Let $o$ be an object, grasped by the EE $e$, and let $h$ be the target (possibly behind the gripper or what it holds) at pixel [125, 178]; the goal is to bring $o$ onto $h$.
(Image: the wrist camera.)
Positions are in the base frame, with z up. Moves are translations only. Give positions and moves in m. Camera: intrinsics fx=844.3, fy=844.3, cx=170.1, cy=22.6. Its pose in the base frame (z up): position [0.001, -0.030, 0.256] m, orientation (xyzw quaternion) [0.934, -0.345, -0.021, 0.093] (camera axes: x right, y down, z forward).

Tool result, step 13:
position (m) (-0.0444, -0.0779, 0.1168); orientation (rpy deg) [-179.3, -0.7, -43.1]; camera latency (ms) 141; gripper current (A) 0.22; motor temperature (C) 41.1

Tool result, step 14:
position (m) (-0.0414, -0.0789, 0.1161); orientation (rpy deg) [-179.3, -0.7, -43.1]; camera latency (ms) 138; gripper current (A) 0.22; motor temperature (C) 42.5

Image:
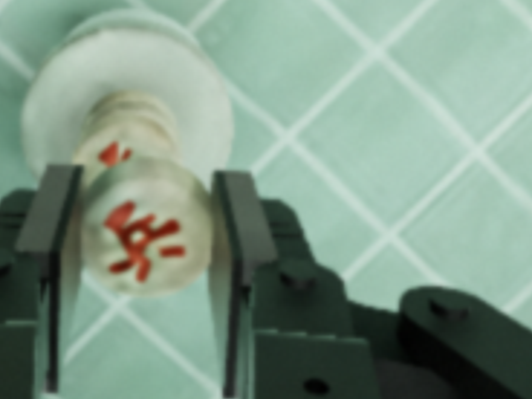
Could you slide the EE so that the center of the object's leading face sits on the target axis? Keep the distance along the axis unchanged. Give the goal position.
(-0.0482, -0.0794, 0.1161)

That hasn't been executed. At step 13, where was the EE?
(-0.0444, -0.0779, 0.1168)
